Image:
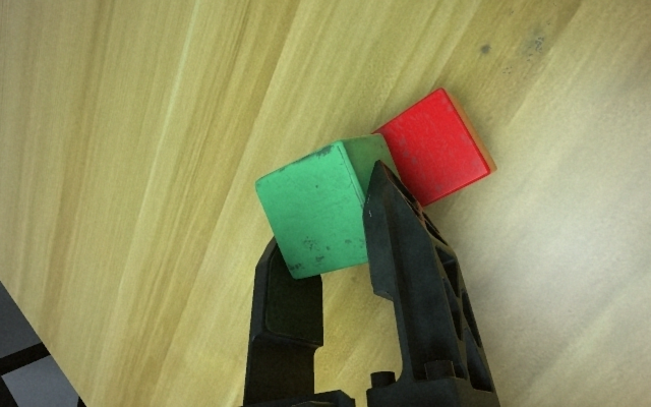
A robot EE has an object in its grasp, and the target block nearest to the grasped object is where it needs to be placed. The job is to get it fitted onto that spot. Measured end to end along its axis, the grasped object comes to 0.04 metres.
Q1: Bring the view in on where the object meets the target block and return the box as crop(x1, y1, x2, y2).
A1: crop(170, 17, 560, 407)
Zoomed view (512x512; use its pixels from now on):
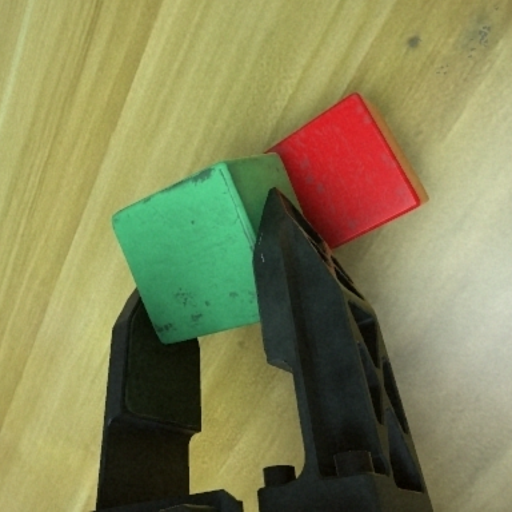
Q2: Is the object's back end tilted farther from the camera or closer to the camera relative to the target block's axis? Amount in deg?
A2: 0 degrees
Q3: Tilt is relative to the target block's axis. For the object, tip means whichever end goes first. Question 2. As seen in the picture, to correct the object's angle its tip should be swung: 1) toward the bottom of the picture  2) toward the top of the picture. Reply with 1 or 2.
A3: 1
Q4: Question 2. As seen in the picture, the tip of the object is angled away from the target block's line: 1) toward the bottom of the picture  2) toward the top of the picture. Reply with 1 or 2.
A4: 2
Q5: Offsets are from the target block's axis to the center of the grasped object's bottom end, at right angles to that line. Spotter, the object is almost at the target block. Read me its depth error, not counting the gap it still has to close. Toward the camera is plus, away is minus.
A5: -26.7 mm
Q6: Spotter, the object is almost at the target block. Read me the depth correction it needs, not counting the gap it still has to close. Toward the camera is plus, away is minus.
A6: +26.7 mm
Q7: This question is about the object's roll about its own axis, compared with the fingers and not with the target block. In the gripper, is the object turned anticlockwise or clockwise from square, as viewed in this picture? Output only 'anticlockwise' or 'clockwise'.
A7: clockwise
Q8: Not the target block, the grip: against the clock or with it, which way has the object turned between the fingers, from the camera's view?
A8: with
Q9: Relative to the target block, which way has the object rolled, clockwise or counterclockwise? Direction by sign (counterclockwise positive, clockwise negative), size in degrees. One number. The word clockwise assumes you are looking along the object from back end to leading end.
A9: -9
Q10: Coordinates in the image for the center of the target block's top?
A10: (329,180)
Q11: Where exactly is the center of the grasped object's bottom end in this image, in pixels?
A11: (248,230)
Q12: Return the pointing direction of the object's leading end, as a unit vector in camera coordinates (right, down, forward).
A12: [0.48, -0.23, 0.85]
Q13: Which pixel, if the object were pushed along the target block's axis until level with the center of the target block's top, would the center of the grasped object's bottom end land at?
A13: (257,228)
